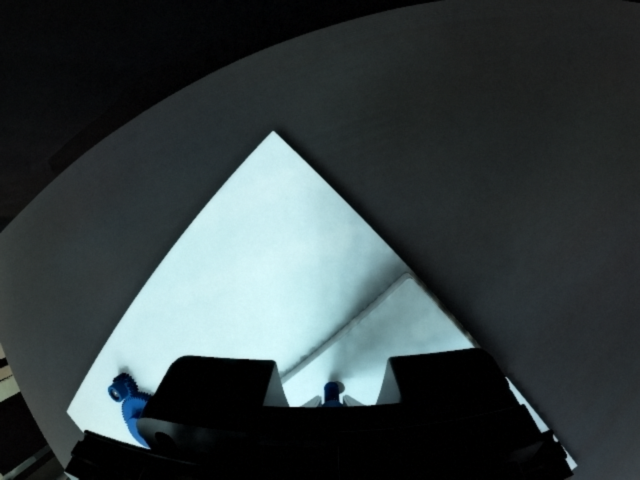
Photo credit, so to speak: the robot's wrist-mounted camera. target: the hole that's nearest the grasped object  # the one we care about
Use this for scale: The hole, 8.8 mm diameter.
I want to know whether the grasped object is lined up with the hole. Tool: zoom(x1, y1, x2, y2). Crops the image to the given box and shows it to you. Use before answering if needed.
zoom(290, 330, 390, 430)
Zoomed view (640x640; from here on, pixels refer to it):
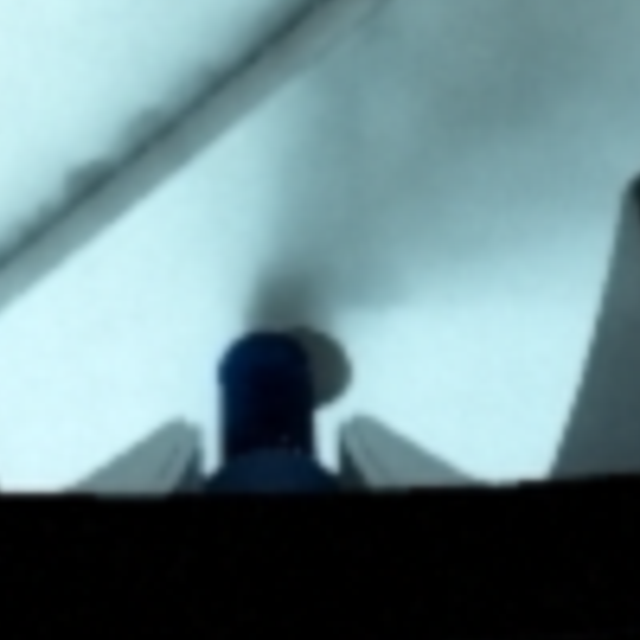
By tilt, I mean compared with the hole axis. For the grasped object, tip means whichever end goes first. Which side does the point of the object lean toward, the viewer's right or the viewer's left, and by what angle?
The viewer's left, 8°
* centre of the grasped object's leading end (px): (264, 364)
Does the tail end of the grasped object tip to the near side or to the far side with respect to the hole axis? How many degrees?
far side, 3°
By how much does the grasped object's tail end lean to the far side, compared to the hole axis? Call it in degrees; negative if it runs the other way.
3
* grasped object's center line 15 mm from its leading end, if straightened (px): (244, 456)
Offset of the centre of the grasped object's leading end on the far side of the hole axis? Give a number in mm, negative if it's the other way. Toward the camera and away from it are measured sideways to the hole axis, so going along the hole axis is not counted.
-2.2
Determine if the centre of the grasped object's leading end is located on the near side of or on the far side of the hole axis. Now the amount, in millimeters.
near side, 2.2 mm
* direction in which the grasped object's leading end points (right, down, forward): [0.01, -0.16, 0.99]
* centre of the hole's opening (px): (302, 370)
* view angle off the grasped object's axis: 36°
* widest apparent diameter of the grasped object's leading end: 93 px
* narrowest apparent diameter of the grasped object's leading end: 71 px
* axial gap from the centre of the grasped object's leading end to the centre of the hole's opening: 3.5 mm
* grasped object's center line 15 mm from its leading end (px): (267, 466)
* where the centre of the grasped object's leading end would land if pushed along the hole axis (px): (268, 344)
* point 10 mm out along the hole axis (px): (292, 429)
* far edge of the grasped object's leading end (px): (257, 400)
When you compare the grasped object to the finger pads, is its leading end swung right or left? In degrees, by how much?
left, 1°
